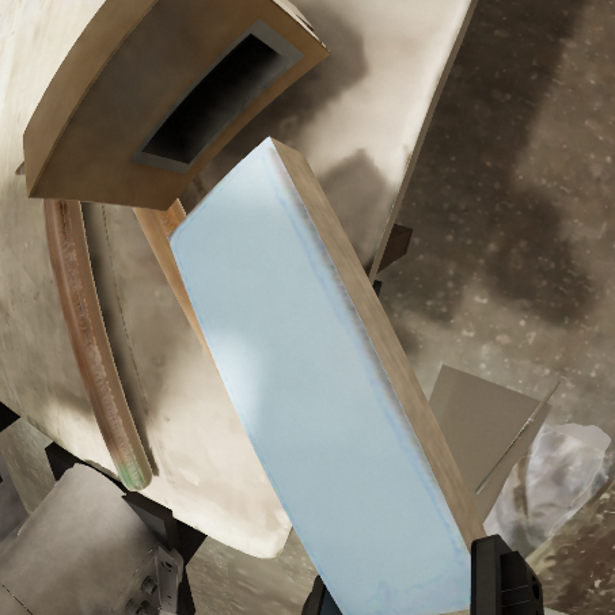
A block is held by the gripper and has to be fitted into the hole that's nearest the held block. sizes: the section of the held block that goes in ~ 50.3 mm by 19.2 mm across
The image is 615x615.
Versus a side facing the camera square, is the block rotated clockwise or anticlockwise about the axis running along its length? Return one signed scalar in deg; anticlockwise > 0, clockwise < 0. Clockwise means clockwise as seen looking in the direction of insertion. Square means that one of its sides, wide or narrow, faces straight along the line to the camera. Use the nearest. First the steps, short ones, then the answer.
Across its leading end, its midline runs from [188, 239] to [288, 146]
Square to the camera, that would run from [164, 228] to [302, 166]
So it's rolled about 33° anticlockwise
Answer: 33
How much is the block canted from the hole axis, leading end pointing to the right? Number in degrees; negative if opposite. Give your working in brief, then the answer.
Leading end at [232, 194]
50 mm back along its center line: [288, 322]
If it were straight, that would be at [296, 318]
The difference has a component of 8.6 px to the left
At about 3.4 px/mm, that's 8.6 / 3.4 = 2.5 mm
Its rear end leans asin(2.5 / 50) = 3° that way, so its leading end points to the right
Answer: 3
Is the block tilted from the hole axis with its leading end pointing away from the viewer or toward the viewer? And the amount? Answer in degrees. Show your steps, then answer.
If it were straight, the block would be seen about 54° from end-on
It's seen about 55° from end-on
Its rear end leans 55 - 54 = 1° away from the viewer, so its leading end points toward the viewer
Answer: Toward, 1°
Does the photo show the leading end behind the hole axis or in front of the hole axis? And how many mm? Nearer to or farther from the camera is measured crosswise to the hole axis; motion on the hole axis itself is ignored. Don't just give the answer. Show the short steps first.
Leading end at [232, 194], hole at [214, 104]
Gap along the axis ≈ 32.4 mm
Pushed straight in, it lands at [203, 136]
Its miss has a component of 23.6 px away from the viewer
Scale that way ≈ 1.84 px/mm
Offset = 23.6 / 1.84 = 12.8 mm
Answer: Behind, 12.8 mm
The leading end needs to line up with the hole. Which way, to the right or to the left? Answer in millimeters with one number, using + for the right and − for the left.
8.5
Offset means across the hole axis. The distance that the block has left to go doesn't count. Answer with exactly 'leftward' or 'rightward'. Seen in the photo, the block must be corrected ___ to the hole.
rightward
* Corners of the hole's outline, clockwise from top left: [250, 33], [292, 64], [188, 164], [141, 151]
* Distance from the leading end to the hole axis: 15.3 mm
